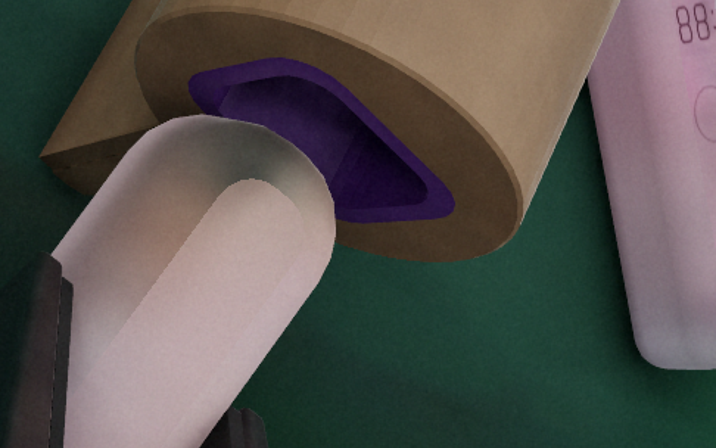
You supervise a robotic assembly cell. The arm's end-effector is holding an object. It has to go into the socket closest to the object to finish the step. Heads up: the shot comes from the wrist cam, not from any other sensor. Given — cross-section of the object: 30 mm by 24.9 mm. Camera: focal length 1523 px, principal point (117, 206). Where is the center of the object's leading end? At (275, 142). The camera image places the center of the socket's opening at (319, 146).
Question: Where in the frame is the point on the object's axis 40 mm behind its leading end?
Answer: (112, 365)
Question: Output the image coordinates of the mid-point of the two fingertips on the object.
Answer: (85, 404)
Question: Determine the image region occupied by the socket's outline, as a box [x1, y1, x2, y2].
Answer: [213, 76, 427, 209]
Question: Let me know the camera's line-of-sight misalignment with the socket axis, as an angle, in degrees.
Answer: 63.4°
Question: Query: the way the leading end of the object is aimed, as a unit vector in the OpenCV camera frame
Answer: [0.59, -0.80, 0.11]
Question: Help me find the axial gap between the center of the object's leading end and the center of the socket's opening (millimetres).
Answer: 3.0 mm
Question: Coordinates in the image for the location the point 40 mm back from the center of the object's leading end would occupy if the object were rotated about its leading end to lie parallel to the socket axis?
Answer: (151, 377)
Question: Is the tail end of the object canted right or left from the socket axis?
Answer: left
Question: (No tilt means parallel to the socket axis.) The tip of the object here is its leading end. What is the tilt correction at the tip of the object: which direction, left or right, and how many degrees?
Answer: Left, 8.4°
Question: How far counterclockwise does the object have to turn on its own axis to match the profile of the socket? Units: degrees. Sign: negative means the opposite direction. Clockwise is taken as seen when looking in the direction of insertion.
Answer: -5.7
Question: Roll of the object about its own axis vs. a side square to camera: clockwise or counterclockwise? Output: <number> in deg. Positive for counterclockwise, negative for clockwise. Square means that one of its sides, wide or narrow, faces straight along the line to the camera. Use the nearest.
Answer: -23.4
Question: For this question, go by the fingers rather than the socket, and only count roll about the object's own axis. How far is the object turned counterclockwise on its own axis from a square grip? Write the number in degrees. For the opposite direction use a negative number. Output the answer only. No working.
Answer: -2.0
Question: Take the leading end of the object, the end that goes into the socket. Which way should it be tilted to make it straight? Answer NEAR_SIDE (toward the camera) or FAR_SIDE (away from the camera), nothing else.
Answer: FAR_SIDE
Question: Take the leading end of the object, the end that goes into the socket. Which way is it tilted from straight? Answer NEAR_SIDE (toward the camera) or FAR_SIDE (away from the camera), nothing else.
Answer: NEAR_SIDE
